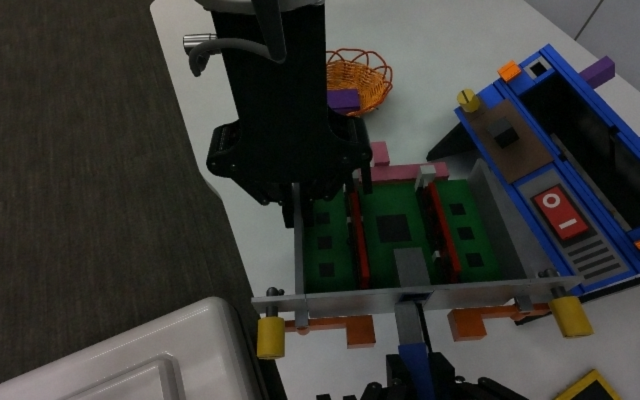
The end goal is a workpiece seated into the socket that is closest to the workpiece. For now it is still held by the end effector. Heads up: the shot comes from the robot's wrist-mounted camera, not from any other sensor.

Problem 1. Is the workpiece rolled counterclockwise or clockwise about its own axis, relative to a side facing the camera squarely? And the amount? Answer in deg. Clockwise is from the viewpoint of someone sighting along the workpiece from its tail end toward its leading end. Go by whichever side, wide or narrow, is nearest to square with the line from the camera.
Counterclockwise, 7°
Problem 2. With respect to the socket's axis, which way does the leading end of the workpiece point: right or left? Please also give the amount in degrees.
Right, 1°
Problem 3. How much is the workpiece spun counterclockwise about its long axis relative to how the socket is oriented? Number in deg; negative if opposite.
+20
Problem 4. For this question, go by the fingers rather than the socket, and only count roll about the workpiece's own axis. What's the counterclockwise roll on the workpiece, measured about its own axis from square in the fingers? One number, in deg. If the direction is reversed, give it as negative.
+20
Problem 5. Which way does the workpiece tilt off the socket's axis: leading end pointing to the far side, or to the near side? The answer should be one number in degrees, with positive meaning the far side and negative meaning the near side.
+1
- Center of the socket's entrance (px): (415, 297)
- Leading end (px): (405, 303)
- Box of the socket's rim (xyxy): [402, 293, 428, 300]
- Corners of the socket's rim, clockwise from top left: (405, 295), (428, 293), (424, 299), (402, 300)
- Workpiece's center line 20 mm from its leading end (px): (411, 340)
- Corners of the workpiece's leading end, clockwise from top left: (393, 302), (413, 299), (415, 303), (396, 306)
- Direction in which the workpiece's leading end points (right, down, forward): [-0.04, -0.82, 0.58]
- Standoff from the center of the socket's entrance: 3 mm
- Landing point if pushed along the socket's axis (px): (404, 298)
